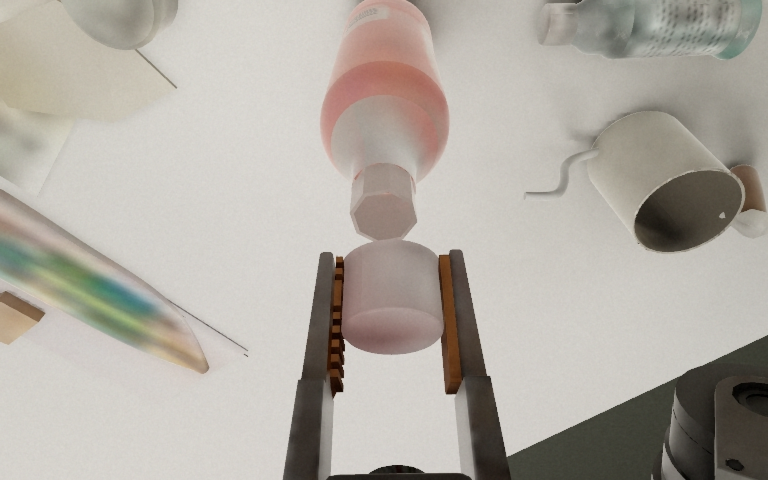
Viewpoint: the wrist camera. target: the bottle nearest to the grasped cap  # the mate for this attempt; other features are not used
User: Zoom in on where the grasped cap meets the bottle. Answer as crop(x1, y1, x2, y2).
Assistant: crop(250, 130, 510, 390)
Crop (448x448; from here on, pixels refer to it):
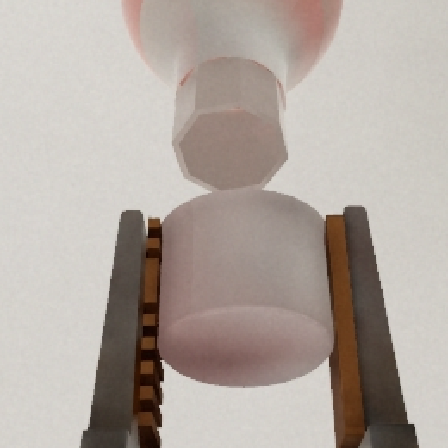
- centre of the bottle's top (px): [230, 150]
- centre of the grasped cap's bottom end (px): [243, 241]
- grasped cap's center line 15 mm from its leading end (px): [244, 313]
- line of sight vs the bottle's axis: 36 degrees
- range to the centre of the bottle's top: 16.5 cm
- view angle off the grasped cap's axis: 56 degrees
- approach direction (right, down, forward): [0.00, -0.62, 0.78]
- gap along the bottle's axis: 25.8 mm
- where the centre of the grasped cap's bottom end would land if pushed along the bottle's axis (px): [241, 158]

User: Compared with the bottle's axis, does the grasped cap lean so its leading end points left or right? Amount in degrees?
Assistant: 0 degrees

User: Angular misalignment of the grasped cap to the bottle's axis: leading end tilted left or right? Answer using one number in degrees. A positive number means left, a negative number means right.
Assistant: 0

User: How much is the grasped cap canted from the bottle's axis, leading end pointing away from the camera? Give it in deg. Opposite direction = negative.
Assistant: -14

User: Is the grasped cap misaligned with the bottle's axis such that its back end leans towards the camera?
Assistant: no

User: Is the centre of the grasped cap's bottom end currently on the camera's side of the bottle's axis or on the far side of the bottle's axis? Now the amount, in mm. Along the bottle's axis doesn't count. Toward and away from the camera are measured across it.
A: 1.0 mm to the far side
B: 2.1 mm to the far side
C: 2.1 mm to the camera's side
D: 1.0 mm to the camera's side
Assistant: B

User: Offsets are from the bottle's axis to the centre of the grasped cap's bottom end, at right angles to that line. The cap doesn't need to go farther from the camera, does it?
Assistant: No, it doesn't.
